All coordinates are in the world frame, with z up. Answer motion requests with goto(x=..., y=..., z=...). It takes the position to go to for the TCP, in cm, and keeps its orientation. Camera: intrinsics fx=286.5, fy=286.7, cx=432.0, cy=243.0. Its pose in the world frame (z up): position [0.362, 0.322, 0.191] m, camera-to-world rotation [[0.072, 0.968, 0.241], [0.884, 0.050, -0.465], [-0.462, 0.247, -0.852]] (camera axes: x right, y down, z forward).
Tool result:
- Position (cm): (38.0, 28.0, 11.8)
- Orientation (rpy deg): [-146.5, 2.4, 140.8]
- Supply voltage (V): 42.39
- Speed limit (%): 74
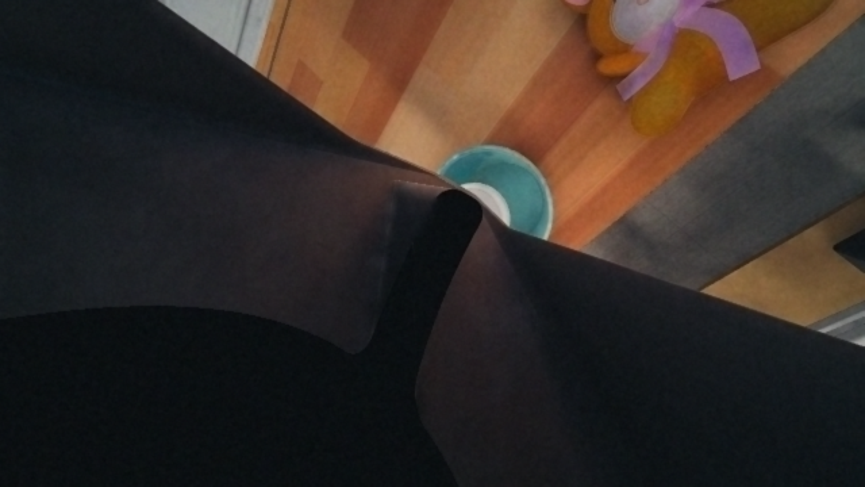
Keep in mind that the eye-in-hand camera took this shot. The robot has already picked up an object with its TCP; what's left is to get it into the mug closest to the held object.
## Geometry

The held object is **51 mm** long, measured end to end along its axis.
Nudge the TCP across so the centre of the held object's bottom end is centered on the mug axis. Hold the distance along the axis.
goto(x=38.0, y=28.0, z=11.8)
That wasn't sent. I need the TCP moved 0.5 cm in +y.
goto(x=38.0, y=28.5, z=11.8)
